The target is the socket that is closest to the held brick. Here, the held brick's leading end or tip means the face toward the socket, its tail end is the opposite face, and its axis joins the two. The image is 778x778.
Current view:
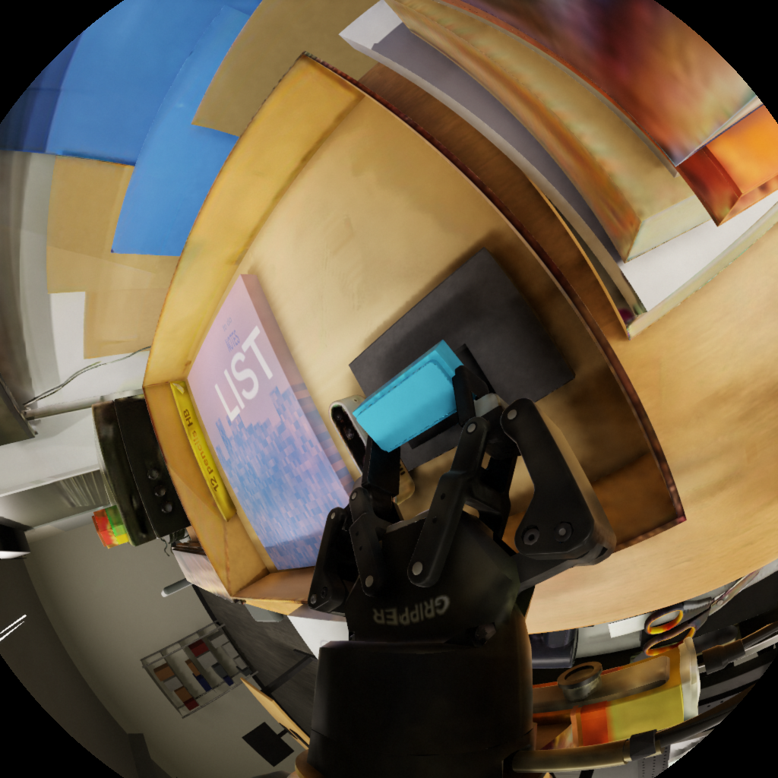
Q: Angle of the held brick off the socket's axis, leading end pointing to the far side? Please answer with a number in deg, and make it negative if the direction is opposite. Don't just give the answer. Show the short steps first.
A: Leading end at [418, 392]
20 mm back along its center line: [408, 408]
If it were straight, that would be at [400, 398]
The difference has a component of 3.1 px to the near side
At about 1.58 px/mm, that's 3.1 / 1.58 = 2.0 mm
Its tail end leans asin(2.0 / 20) = 6° that way, so its leading end points to the far side
=> 6
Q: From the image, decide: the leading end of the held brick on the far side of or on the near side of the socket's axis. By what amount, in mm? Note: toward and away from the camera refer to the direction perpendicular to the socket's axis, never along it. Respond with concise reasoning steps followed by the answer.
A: Leading end at [418, 392], socket at [437, 400]
Gap along the axis ≈ 11.7 mm
Pushed straight in, it lands at [428, 389]
Its miss has a component of 4.6 px to the far side
Scale that way ≈ 1.45 px/mm
Offset = 4.6 / 1.45 = 3.2 mm
=> 3.2 mm to the far side
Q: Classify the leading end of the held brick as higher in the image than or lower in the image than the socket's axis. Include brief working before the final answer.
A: Leading end at [418, 392], socket at [437, 400]
Gap along the axis ≈ 11.7 mm
Pushed straight in, it lands at [428, 389]
Its miss has a component of 13.7 px toward the top of the picture
Scale that way ≈ 1.65 px/mm
Offset = 13.7 / 1.65 = 8.3 mm
=> Higher
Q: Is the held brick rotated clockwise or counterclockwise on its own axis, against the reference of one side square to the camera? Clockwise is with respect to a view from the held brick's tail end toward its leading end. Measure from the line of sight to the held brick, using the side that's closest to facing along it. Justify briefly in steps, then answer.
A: Across its leading end, its midline runs from [401, 371] to [435, 413]
Square to the camera, that would run from [395, 377] to [441, 407]
So it's rolled about 19° clockwise
=> Clockwise
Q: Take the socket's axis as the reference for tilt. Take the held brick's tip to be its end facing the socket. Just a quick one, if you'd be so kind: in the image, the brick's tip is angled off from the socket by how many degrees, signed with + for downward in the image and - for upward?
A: -18°
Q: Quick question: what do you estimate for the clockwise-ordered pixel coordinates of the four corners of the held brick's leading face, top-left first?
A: [365, 399], [443, 339], [479, 384], [397, 436]
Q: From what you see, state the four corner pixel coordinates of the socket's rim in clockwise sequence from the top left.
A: [384, 401], [464, 343], [499, 398], [412, 449]
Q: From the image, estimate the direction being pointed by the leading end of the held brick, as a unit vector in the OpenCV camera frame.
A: [0.35, -0.40, 0.85]
